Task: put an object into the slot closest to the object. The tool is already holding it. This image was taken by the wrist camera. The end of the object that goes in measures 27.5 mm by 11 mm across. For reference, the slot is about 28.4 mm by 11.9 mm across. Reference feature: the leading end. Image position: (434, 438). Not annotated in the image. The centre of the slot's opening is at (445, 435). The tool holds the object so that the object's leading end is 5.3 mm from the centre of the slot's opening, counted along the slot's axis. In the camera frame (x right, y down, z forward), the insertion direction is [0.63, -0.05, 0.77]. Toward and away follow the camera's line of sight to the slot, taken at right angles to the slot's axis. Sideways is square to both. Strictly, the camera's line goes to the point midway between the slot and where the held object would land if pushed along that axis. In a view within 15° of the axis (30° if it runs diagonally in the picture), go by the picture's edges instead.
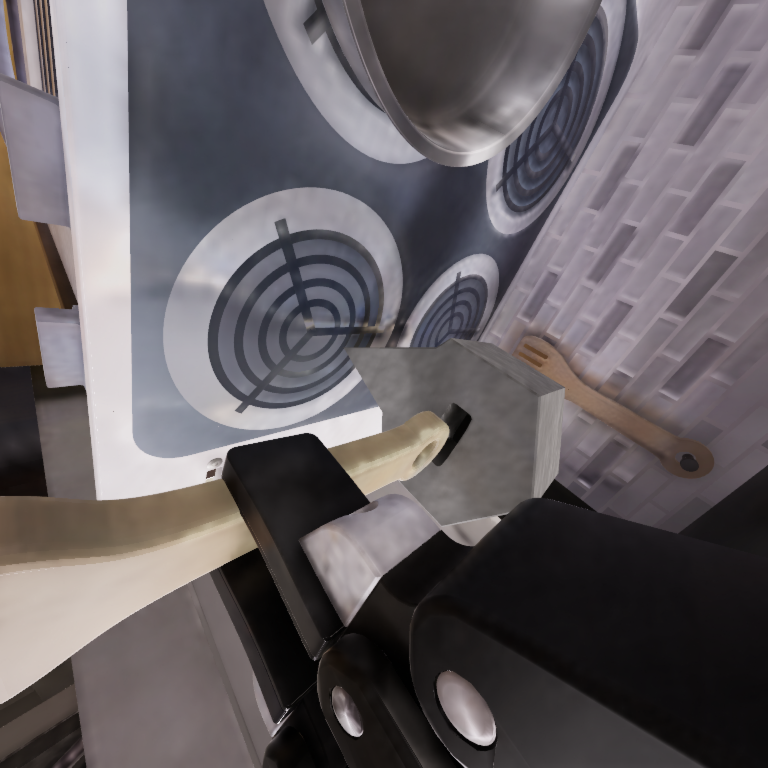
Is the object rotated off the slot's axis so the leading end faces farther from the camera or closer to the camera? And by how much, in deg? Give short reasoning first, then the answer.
Leading end at (434, 438)
50 mm back along its center line: (345, 470)
If it were straight, that would be at (348, 471)
The difference has a component of 1.6 px farther from the camera
At about 2.29 px/mm, that's 1.6 / 2.29 = 0.7 mm
Its rear end leans asin(0.7 / 50) = 1° that way, so its leading end points closer to the camera
Answer: closer, 1°
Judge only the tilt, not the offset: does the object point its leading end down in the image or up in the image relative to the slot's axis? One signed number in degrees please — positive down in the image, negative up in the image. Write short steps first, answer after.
Leading end at (434, 438)
50 mm back along its center line: (345, 470)
If it were straight, that would be at (348, 471)
The difference has a component of 2.4 px up in the image
At about 3.52 px/mm, that's 2.4 / 3.52 = 0.7 mm
Its rear end leans asin(0.7 / 50) = 1° that way, so its leading end points down in the image
Answer: 1
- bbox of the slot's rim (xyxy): [420, 400, 474, 469]
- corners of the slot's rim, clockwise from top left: (451, 400), (474, 418), (440, 469), (420, 450)
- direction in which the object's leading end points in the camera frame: [0.65, -0.05, 0.76]
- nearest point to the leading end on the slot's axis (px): (439, 437)
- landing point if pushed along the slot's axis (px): (441, 436)
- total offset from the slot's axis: 2.3 mm
